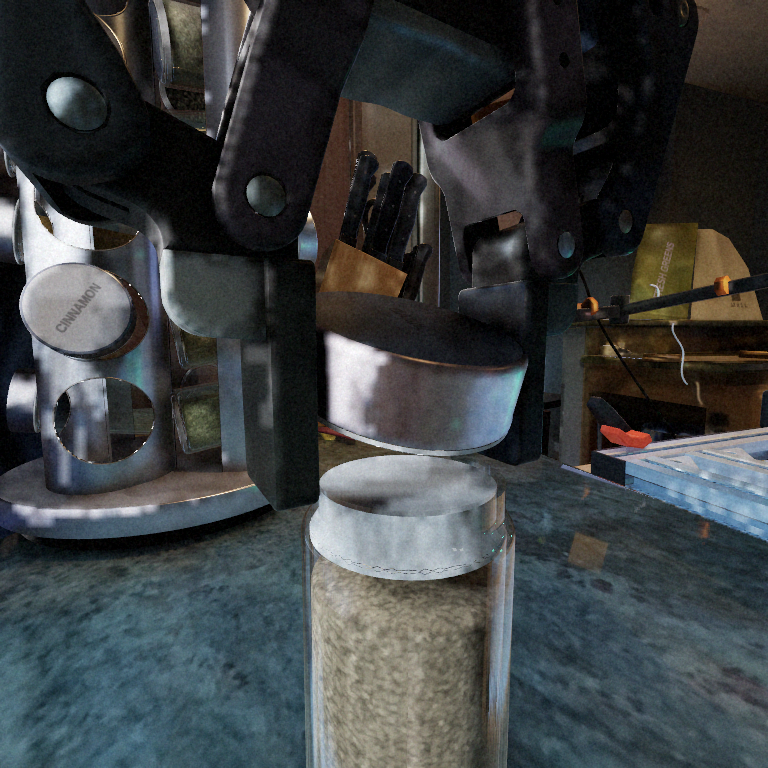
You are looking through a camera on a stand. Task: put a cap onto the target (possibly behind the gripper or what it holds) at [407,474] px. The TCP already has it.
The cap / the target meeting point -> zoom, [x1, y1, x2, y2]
[190, 190, 610, 610]
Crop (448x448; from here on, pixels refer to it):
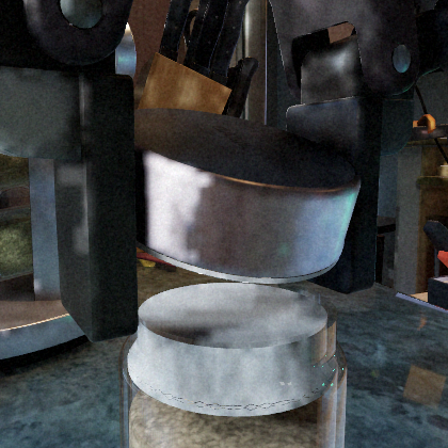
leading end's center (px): (221, 216)
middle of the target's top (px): (231, 303)
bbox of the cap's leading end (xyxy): [99, 172, 339, 285]
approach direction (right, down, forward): [0.01, 0.99, 0.11]
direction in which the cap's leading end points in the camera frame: [-0.20, 0.90, 0.38]
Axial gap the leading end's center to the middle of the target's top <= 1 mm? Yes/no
no
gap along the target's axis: 17 mm
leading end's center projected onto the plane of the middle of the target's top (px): (221, 306)
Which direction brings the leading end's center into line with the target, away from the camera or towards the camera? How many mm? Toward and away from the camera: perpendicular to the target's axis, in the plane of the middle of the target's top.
2 mm away
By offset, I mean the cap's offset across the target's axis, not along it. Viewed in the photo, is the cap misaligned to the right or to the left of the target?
Left
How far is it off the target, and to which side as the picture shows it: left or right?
2 mm to the left
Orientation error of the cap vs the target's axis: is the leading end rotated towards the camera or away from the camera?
away
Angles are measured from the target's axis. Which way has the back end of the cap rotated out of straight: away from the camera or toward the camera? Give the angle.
Toward the camera, 16°
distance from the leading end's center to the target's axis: 3 mm
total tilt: 20 degrees
